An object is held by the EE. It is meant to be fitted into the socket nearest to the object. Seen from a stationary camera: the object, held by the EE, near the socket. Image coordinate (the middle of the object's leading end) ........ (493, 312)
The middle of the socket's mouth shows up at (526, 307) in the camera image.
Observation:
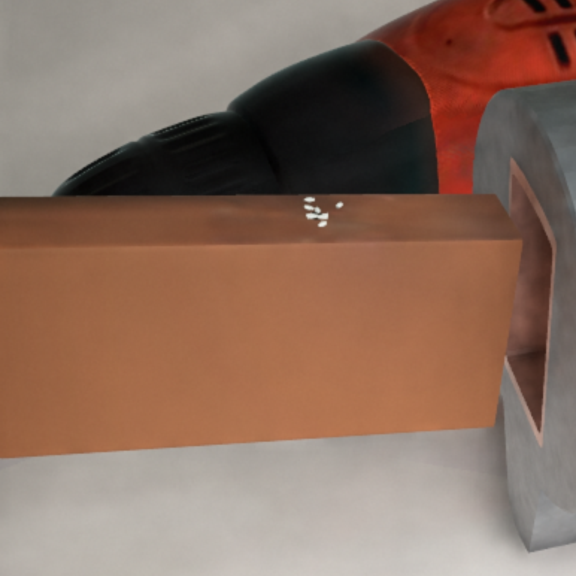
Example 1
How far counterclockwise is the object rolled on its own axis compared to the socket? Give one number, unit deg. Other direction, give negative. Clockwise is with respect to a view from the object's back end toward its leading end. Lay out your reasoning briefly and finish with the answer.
Across its leading end, its midline runs from (480, 401) to (508, 214)
Matched to the socket, that would run from (477, 392) to (512, 222)
So it's rolled about 8° counterclockwise
Answer: +8
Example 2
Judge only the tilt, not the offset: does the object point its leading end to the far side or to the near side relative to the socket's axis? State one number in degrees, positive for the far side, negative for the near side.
+5
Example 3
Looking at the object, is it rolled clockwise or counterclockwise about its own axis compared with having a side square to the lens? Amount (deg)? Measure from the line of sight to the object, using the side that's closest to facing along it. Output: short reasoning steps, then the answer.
Across its leading end, its midline runs from (480, 401) to (508, 214)
Square to the camera, that would run from (497, 420) to (490, 203)
So it's rolled about 32° clockwise
Answer: 32° clockwise
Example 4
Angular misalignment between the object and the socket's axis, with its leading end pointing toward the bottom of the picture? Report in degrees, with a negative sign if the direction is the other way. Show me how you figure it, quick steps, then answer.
Leading end at (493, 312)
50 mm back along its center line: (217, 322)
If it were straight, that would be at (221, 360)
The difference has a component of 37.5 px toward the top of the picture
At about 5.77 px/mm, that's 37.5 / 5.77 = 6.5 mm
Its back end leans asin(6.5 / 50) = 7° that way, so its leading end points toward the bottom of the picture
Answer: +7
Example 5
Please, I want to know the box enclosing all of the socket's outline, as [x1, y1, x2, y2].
[505, 167, 553, 436]
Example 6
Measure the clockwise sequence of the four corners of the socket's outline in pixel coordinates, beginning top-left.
(512, 167), (553, 244), (540, 436), (505, 356)
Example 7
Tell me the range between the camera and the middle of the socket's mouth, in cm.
21.7 cm
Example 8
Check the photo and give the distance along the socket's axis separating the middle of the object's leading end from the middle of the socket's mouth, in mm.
6.4
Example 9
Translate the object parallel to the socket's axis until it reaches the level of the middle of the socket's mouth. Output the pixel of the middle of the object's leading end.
(527, 307)
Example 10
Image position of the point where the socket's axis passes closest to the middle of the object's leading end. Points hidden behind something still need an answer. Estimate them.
(493, 312)
